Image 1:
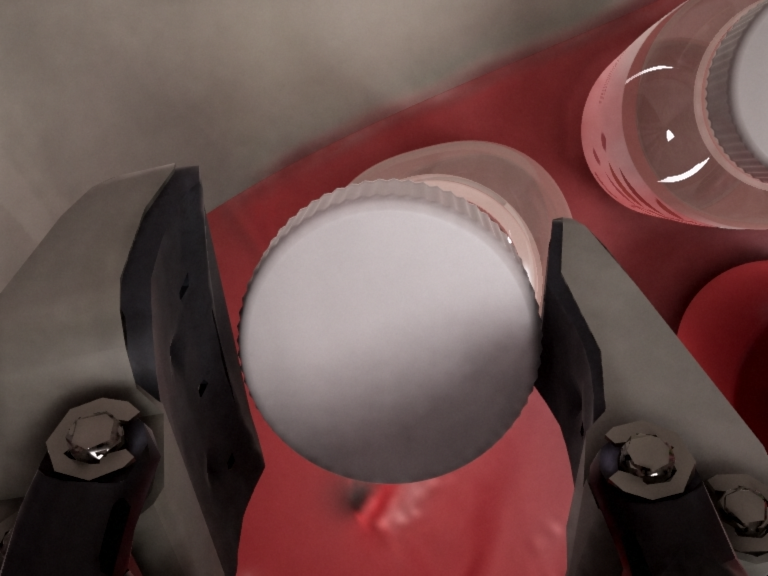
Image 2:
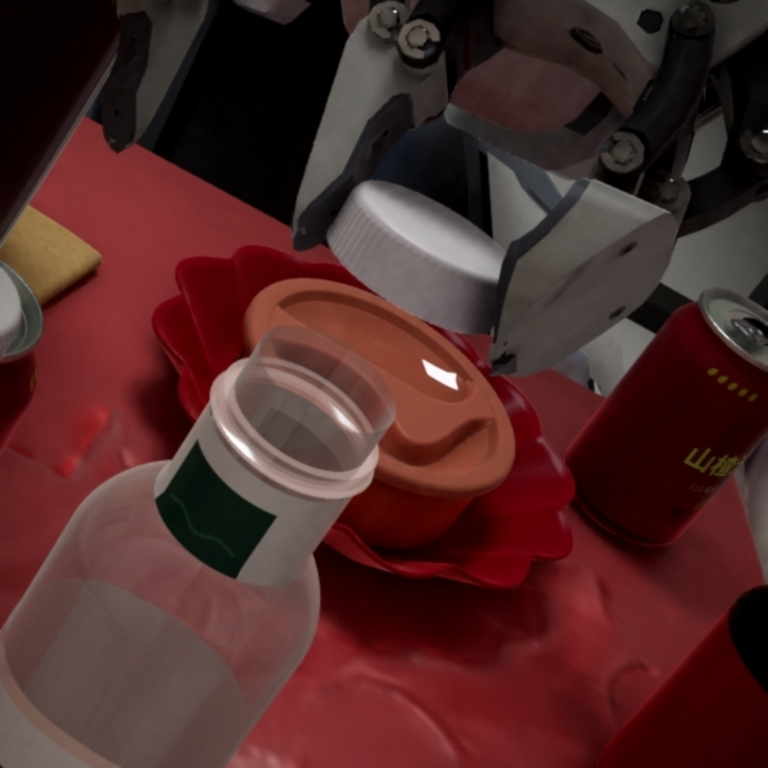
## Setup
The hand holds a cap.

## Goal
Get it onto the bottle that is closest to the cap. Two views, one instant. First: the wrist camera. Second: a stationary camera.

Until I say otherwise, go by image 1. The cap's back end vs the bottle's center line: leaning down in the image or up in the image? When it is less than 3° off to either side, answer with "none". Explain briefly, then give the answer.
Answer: Leading end at (391, 319)
10 mm back along its center line: (389, 341)
If it were straight, that would be at (382, 331)
The difference has a component of 10.1 px down in the image
At about 7.34 px/mm, that's 10.1 / 7.34 = 1.4 mm
Its back end leans asin(1.4 / 10) = 8° that way, so its leading end points up in the image
Answer: Down
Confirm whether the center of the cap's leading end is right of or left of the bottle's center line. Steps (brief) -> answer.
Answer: Leading end at (391, 319), bottle at (432, 284)
Gap along the axis ≈ 44.2 mm
Pushed straight on, it lands at (417, 283)
Its miss has a component of 15.0 px left
Scale that way ≈ 5.13 px/mm
Offset = 15.0 / 5.13 = 2.9 mm
Answer: Left
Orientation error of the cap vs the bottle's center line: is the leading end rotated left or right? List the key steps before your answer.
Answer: Leading end at (391, 319)
10 mm back along its center line: (389, 341)
If it were straight, that would be at (382, 331)
The difference has a component of 6.8 px right
At about 7.4 px/mm, that's 6.8 / 7.4 = 0.9 mm
Its back end leans asin(0.9 / 10) = 5° that way, so its leading end points left
Answer: Left
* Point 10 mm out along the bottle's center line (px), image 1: (428, 291)
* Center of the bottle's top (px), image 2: (302, 416)
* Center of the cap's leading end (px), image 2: (409, 280)
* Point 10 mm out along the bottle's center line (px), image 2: (323, 385)
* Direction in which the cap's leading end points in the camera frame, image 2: [-0.48, 0.80, 0.35]
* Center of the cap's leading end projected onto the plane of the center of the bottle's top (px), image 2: (311, 425)
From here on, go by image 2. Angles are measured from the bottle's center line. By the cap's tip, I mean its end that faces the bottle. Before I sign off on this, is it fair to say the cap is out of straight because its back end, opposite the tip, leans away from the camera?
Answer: Yes
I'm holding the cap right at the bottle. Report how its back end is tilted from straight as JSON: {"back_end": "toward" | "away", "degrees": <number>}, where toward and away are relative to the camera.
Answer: {"back_end": "away", "degrees": 9}
